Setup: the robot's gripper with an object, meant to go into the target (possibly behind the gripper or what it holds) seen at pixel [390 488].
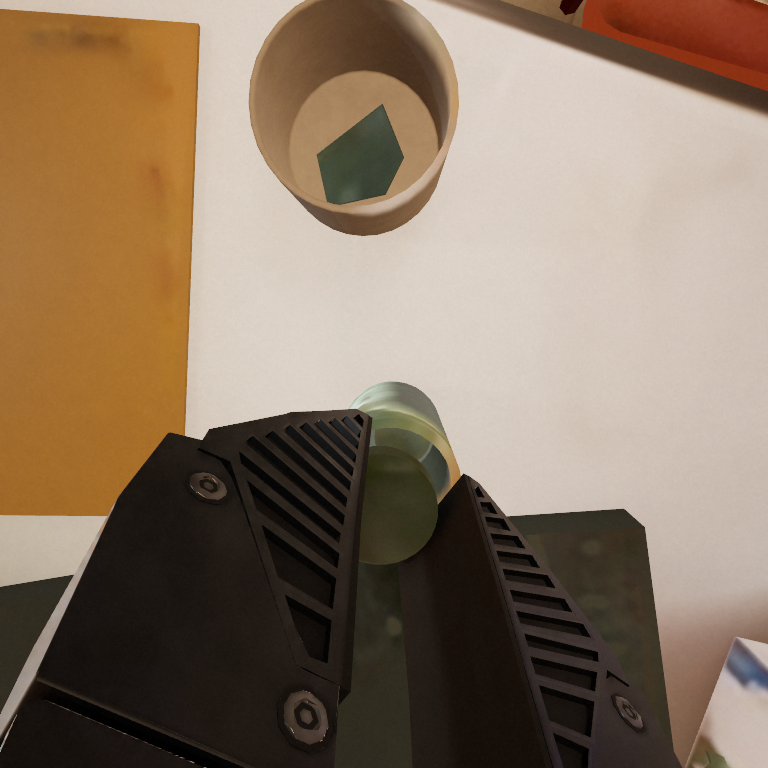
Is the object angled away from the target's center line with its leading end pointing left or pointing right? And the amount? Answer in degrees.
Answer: 0°

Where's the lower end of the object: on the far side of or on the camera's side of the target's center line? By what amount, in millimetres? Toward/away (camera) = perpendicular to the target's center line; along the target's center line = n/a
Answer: 3 mm to the camera's side

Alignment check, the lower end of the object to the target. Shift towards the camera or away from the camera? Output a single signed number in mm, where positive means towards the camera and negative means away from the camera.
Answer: -3
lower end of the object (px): [380, 498]
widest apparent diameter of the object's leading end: 112 px
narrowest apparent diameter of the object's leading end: 104 px
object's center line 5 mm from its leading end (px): [379, 508]
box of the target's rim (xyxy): [328, 427, 451, 545]
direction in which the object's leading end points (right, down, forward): [0.03, -0.18, 0.98]
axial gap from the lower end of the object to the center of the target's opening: 16 mm
